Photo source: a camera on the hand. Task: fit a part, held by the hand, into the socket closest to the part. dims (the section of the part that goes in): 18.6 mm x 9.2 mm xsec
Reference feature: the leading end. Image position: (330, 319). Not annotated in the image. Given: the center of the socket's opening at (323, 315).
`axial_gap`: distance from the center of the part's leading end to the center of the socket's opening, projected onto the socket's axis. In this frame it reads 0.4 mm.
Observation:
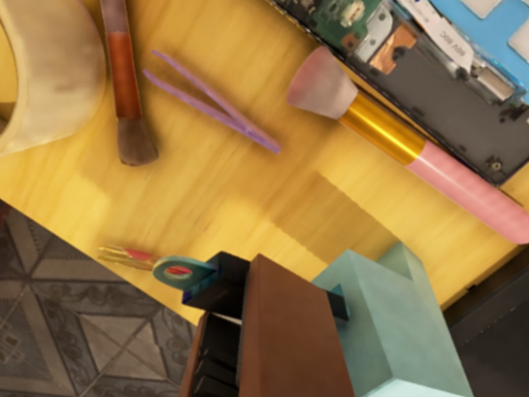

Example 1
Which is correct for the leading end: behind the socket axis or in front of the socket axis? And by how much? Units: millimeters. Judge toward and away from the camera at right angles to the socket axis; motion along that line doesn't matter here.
In front, 4.5 mm

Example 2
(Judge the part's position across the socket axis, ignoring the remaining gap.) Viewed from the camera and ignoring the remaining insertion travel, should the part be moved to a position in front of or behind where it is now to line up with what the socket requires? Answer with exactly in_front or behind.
behind

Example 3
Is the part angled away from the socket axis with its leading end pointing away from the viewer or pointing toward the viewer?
Away

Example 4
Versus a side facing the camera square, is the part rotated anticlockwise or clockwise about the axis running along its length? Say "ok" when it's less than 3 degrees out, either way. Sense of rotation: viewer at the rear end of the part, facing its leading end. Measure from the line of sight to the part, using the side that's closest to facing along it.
Anticlockwise

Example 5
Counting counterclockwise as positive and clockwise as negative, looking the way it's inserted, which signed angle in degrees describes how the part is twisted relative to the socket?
-6.6°

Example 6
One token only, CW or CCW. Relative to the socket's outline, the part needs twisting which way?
CCW

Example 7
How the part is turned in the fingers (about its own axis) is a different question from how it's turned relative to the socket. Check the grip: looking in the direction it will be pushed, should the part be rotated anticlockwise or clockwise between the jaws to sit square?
It should be rotated anticlockwise between the jaws.

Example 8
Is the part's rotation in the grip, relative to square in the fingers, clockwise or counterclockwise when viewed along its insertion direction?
Clockwise

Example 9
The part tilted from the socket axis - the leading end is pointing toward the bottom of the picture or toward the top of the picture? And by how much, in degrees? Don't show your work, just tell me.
Up, 0.4 degrees

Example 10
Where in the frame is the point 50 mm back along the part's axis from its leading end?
(213, 280)

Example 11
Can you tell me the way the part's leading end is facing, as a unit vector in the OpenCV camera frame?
[0.75, 0.43, 0.50]

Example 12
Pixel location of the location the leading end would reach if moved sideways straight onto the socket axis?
(322, 314)

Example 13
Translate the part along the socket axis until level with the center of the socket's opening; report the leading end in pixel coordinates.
(330, 319)

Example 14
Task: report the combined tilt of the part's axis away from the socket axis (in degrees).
1.6 degrees
